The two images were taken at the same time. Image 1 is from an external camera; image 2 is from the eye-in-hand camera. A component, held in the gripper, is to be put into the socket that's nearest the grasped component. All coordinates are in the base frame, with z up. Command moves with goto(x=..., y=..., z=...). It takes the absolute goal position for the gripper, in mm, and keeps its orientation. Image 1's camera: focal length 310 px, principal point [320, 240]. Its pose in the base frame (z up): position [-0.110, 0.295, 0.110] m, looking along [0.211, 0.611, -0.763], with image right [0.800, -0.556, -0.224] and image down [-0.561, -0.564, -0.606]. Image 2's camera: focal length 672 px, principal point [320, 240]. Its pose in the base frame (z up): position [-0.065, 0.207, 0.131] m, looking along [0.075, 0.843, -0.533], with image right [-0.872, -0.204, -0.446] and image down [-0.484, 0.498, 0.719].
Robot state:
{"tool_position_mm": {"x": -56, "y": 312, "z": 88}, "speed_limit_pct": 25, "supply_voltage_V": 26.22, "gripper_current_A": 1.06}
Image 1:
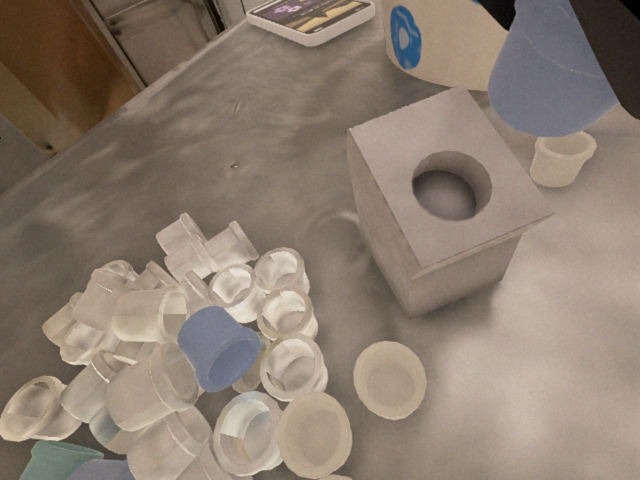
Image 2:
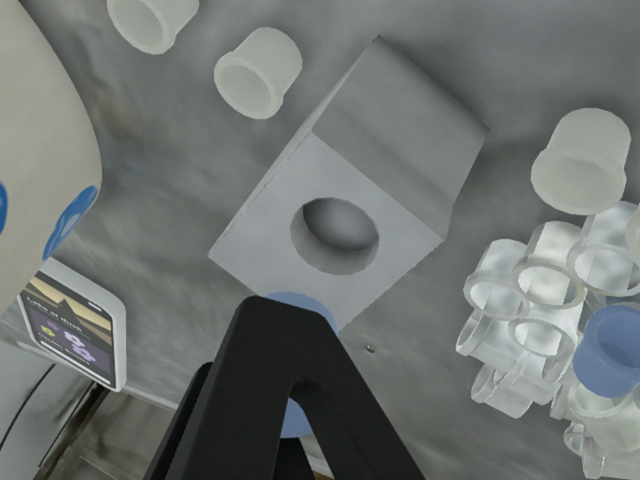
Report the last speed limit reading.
25%
